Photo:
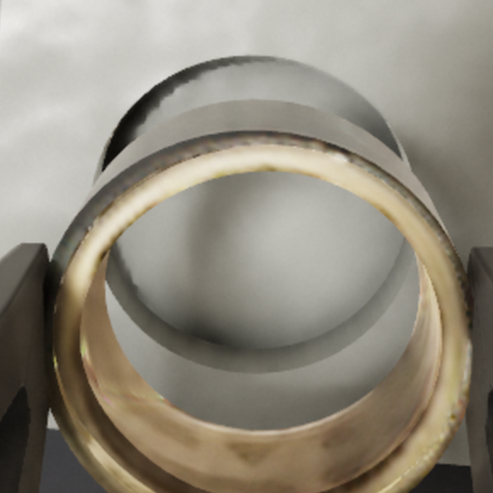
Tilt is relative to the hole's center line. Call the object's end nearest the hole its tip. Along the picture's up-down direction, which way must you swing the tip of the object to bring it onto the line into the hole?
Downward
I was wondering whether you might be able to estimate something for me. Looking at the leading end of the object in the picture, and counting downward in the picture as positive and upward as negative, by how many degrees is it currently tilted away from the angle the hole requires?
-3°
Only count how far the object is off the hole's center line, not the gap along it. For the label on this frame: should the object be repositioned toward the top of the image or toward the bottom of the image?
Top
